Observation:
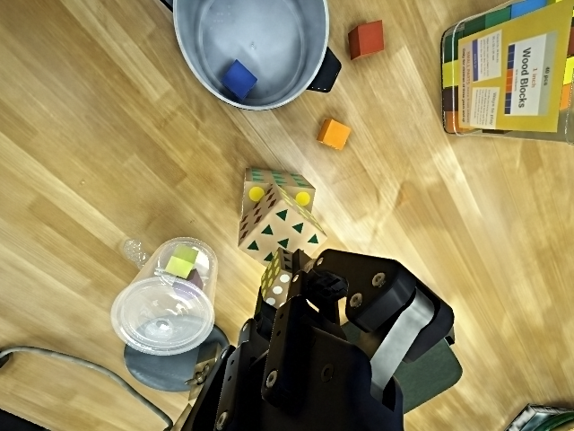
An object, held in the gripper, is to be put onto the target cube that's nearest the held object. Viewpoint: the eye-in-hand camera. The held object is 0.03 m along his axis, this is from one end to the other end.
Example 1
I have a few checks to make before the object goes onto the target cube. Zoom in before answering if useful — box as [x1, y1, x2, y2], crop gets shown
[190, 140, 400, 350]
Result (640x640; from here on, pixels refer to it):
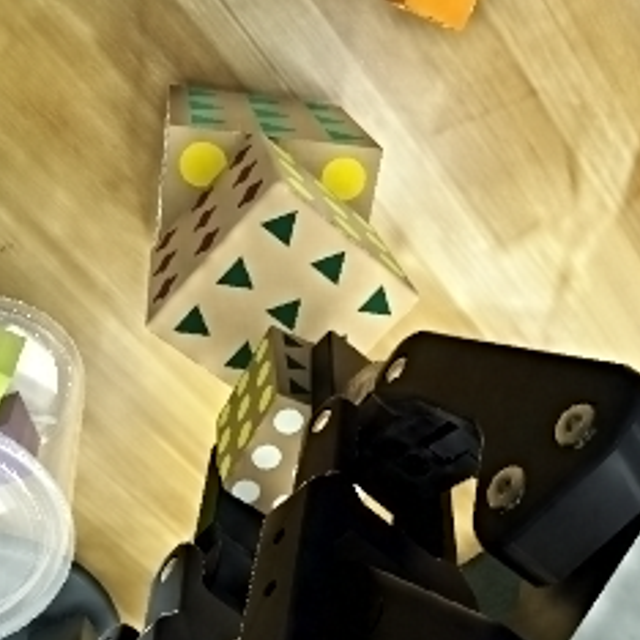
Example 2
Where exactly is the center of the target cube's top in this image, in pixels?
[286, 313]
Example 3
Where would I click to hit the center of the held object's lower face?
[296, 394]
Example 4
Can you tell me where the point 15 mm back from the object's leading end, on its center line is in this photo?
[301, 431]
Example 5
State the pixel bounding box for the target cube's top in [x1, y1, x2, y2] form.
[143, 178, 423, 431]
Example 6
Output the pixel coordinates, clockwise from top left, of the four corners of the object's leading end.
[270, 323], [377, 369], [320, 459], [216, 418]
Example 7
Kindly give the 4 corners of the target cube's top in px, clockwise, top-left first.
[279, 178], [423, 298], [292, 431], [143, 329]
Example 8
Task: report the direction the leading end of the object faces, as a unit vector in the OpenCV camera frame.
[-0.08, -0.37, 0.93]
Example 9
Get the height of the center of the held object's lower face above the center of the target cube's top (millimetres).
21.7 mm
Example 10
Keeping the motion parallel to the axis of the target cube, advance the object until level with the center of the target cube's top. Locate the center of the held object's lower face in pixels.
[284, 350]
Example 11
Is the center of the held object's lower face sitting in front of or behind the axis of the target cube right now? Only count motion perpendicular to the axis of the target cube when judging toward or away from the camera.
Behind
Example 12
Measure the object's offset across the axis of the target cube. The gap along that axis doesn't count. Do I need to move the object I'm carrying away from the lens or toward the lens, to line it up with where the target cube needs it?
I need to move it toward the lens.
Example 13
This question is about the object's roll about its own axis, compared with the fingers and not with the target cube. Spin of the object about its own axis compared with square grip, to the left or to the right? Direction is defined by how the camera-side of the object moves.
Left
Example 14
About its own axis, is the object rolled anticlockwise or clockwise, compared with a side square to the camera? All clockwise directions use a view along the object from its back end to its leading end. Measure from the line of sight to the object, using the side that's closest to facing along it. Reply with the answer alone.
Clockwise
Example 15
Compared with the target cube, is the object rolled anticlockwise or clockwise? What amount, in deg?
Anticlockwise, 15°
